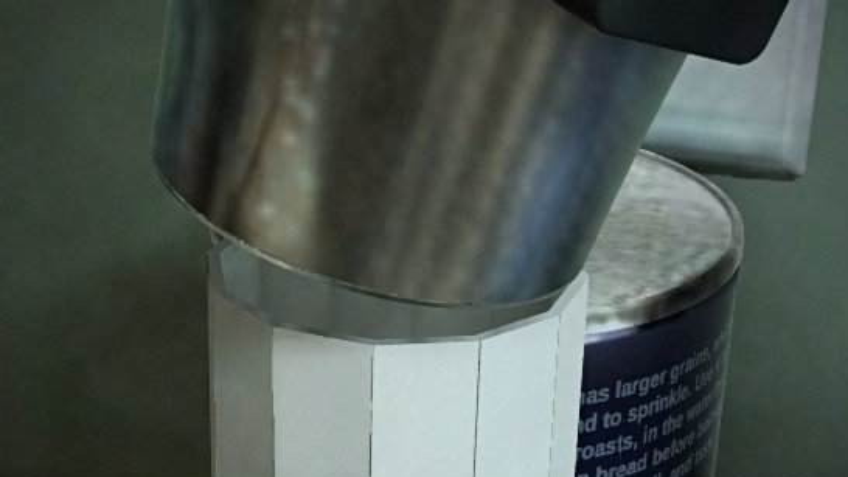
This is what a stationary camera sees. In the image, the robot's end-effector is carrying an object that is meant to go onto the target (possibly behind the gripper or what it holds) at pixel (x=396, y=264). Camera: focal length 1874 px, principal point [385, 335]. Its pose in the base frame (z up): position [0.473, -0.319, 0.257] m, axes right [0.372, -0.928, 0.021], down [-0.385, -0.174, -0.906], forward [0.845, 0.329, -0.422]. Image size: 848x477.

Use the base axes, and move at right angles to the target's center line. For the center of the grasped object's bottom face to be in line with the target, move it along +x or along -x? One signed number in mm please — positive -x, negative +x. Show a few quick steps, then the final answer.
Move right ≈ 3.1 mm, along [0.36, -0.93, 0.00]
Move farther from the camera ≈ 5.6 mm, along [0.93, 0.36, 0.00]
x: 3.1 × 0.36 + 5.6 × 0.93 = 6.3 mm
Answer: -6.3
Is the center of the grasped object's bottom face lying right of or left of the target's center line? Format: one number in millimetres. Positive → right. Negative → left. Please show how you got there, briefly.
Leading end at [369, 194], target at [396, 264]
Gap along the axis ≈ 10.4 mm
Pushed straight on, it lands at [368, 283]
Its miss has a component of 27.9 px left
Scale that way ≈ 9.01 px/mm
Offset = 27.9 / 9.01 = 3.1 mm
Answer: -3.1
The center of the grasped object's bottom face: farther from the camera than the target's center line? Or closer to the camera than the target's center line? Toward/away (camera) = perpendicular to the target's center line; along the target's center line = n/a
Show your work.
Leading end at [369, 194], target at [396, 264]
Gap along the axis ≈ 10.4 mm
Pushed straight on, it lands at [368, 283]
Its miss has a component of 19.7 px closer to the camera
Scale that way ≈ 3.54 px/mm
Offset = 19.7 / 3.54 = 5.6 mm
Answer: closer
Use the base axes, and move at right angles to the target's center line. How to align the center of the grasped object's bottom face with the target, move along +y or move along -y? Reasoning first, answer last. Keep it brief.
Move right ≈ 3.1 mm, along [0.36, -0.93, 0.00]
Move farther from the camera ≈ 5.6 mm, along [0.93, 0.36, 0.00]
y: 3.1 × -0.93 + 5.6 × 0.36 = -0.9 mm
Answer: -y
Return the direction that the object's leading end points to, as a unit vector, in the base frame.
[-0.04, 0.25, -0.97]
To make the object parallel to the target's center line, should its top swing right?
no
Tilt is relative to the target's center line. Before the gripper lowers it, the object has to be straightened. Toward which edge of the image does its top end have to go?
Left
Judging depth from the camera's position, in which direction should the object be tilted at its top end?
Away from the camera's position
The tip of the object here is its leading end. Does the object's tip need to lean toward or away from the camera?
It needs to lean toward the camera.
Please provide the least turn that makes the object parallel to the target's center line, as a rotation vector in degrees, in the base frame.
[-14, -2, 0]
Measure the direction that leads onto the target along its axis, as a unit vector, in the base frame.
[0.00, 0.00, -1.00]
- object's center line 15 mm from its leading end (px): [407, 66]
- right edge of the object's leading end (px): [585, 249]
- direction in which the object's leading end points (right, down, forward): [-0.26, 0.85, 0.45]
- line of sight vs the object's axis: 67°
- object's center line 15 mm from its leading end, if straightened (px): [372, 59]
